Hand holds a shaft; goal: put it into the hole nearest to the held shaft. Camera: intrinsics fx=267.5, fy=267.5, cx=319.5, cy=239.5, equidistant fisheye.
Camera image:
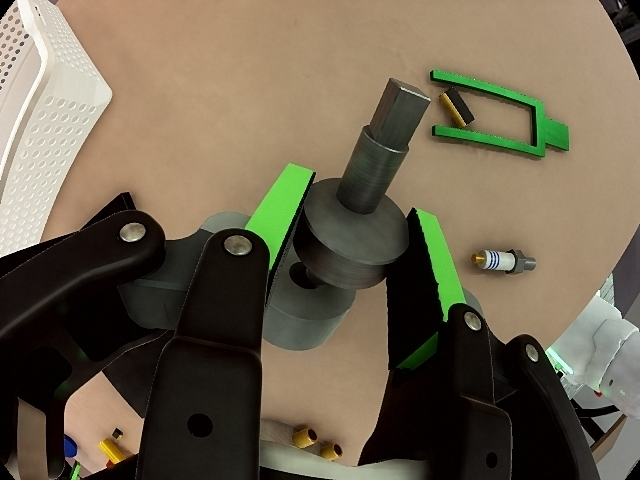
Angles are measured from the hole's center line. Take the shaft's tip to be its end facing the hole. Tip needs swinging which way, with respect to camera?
Toward the camera.
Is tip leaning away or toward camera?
away
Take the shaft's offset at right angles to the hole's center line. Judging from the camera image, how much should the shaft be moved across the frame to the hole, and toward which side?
5 mm toward the left
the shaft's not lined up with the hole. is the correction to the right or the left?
to the left
